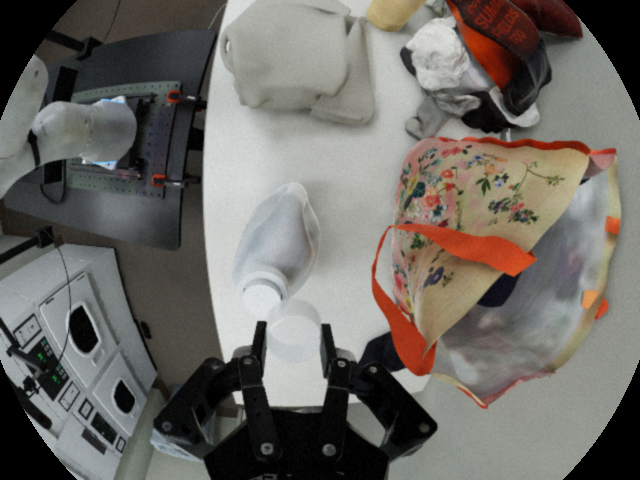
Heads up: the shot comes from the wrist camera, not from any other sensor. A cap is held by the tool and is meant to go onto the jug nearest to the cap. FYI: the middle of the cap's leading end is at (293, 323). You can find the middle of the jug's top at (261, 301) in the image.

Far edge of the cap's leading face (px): (290, 345)
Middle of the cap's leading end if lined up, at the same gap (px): (255, 333)
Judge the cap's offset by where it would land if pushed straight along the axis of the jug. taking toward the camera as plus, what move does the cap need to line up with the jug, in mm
-15.8 mm
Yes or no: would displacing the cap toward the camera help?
No
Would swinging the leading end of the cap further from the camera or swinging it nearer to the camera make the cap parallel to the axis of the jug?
Nearer
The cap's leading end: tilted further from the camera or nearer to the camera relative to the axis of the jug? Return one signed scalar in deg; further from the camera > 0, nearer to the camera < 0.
10
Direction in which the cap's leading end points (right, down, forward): [-0.11, -0.15, 0.98]
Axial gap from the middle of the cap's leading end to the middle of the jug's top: 51.1 mm
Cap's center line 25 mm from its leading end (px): (293, 339)
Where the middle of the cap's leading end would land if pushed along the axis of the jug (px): (292, 291)
